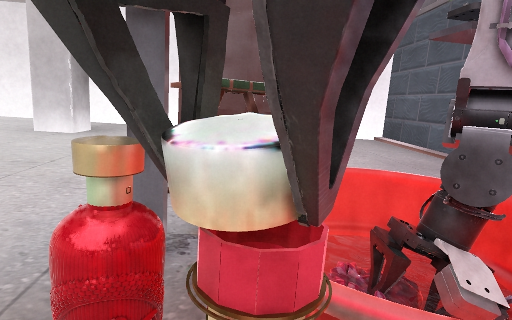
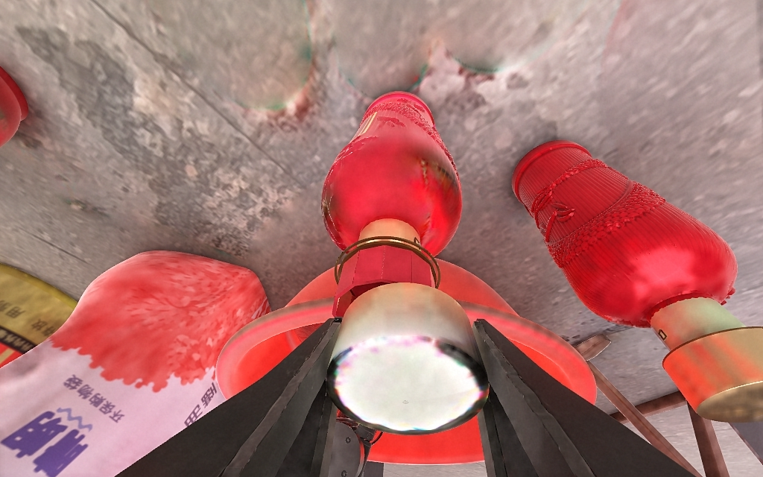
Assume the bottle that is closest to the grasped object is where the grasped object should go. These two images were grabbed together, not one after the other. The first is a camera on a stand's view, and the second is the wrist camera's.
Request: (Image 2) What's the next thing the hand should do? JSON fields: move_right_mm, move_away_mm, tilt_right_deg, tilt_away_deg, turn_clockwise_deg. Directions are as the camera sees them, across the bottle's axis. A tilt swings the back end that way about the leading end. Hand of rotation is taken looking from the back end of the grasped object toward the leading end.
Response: {"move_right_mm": -7.9, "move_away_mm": 0.1, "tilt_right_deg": 0, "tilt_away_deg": 10, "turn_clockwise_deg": 0}
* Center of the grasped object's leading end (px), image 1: (244, 195)
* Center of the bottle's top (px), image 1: (263, 220)
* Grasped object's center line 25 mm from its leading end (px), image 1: (241, 118)
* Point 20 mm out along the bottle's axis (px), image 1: (267, 157)
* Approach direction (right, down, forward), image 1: [-0.06, 0.98, 0.18]
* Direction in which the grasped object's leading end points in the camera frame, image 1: [0.03, 0.95, 0.32]
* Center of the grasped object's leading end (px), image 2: (404, 332)
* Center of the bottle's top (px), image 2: (384, 316)
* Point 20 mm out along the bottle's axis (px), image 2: (380, 368)
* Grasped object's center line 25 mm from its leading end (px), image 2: (404, 403)
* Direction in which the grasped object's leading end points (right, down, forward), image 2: [0.08, -0.47, 0.88]
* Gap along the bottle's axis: 6.4 mm
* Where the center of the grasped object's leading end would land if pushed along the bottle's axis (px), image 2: (405, 317)
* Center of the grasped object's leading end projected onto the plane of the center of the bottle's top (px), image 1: (243, 214)

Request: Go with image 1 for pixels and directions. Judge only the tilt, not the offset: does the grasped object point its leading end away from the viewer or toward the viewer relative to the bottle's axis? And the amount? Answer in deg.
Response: Away, 8 degrees

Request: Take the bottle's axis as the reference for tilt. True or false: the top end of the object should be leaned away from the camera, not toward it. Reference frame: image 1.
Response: True
